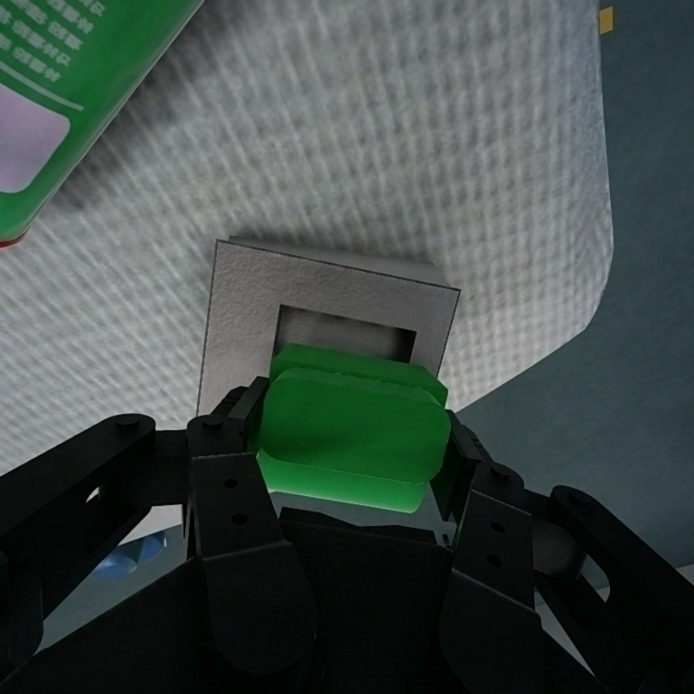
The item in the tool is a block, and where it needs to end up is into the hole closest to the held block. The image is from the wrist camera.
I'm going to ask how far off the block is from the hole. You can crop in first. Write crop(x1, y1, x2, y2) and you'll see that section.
crop(220, 240, 560, 580)
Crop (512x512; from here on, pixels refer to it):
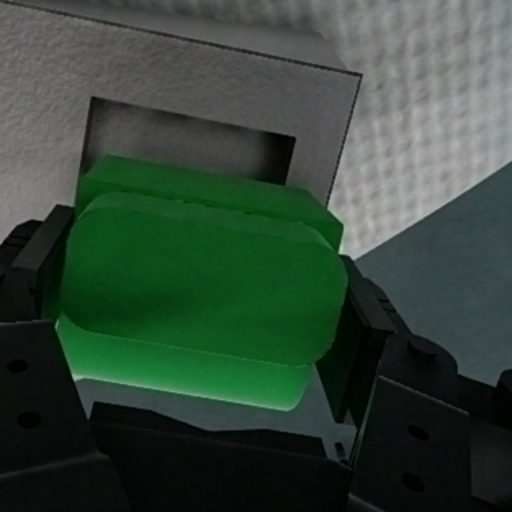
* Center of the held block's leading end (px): [190, 265]
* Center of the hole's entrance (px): [175, 211]
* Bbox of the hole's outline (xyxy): [61, 95, 296, 316]
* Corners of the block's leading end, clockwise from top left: [105, 153], [308, 190], [268, 370], [76, 338]
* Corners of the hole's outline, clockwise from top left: [90, 95], [296, 137], [252, 316], [61, 280]
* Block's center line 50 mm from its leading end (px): [190, 347]
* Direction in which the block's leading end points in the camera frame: [-0.01, -0.15, 0.99]
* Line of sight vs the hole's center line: 18.4 degrees
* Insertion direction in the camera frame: [0.00, -0.22, 0.97]
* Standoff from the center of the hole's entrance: 0.0070 m
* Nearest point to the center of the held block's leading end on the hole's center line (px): [174, 218]
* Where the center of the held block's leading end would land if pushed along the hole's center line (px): [190, 256]
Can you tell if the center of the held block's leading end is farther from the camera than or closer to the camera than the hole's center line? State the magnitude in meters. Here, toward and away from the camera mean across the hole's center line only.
Farther, 0.0146 m
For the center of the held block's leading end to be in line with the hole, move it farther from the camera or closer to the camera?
Closer
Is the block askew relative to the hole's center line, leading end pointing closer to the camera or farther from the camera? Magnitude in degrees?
Farther, 4.2 degrees
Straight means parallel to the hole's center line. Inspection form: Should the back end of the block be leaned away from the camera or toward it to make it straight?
The back end should be leaned 4.2° away from the camera.
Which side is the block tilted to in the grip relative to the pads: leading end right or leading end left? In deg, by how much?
Right, 0.3 degrees
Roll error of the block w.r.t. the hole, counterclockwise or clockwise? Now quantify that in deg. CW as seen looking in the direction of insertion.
Counterclockwise, 1.1 degrees
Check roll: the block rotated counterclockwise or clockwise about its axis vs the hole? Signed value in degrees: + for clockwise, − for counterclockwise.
-1.1
